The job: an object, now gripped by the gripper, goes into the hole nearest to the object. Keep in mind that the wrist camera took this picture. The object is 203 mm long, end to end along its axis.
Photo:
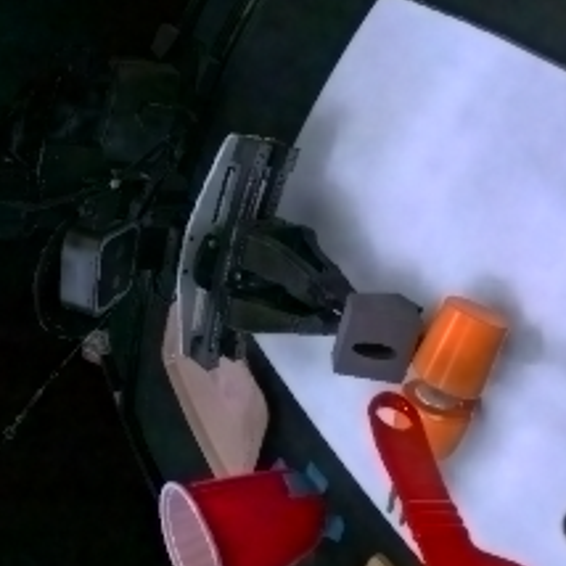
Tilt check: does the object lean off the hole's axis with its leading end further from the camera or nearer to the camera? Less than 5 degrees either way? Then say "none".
Nearer
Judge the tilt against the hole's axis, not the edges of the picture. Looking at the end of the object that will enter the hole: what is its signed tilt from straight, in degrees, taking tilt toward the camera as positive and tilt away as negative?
7°
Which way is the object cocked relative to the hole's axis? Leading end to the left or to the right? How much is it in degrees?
Left, 5 degrees
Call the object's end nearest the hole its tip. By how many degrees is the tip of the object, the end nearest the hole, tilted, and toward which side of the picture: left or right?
5° to the left
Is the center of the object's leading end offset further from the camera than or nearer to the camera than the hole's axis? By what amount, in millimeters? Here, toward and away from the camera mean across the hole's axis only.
Nearer, 4 mm
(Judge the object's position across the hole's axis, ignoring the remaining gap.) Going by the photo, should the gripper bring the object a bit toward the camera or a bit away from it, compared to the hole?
A bit away from the camera, 4 mm.
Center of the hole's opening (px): (375,351)
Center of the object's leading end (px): (385,396)
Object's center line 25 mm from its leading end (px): (401,434)
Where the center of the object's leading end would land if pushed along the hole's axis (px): (372,345)
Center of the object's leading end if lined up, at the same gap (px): (388,402)
